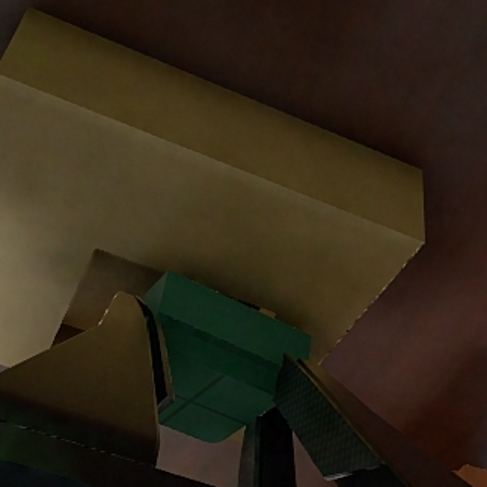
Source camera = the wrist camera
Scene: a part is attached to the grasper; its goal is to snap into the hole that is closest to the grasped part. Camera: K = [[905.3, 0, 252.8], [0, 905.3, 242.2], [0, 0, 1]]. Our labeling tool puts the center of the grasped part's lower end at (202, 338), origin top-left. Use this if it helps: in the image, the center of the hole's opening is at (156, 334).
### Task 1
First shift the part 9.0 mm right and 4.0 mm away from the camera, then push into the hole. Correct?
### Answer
Not yet. That move goes the wrong way. Swing the part's tail end 5° towards the camera, pivoting on its leading end. Roll it 9° counterclockwise, as seen from its tail end. Shift the part 9.0 mm left and 4.0 mm away from the camera. Then guide it straight in.
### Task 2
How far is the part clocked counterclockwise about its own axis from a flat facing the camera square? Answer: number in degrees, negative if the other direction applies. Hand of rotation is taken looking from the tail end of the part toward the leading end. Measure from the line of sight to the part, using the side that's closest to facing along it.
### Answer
-23
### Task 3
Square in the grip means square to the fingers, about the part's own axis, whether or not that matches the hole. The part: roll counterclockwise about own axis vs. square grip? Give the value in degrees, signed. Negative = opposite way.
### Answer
-8
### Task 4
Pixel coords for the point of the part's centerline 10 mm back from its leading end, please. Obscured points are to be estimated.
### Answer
(193, 382)
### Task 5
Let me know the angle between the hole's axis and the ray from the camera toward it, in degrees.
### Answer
53°
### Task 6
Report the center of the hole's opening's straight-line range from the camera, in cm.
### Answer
18.4 cm
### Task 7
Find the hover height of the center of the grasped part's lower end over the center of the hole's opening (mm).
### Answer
2.0 mm
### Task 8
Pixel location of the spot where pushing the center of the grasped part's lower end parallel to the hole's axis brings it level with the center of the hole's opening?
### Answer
(203, 330)
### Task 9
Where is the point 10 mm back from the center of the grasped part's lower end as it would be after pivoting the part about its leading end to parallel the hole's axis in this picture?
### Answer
(194, 380)
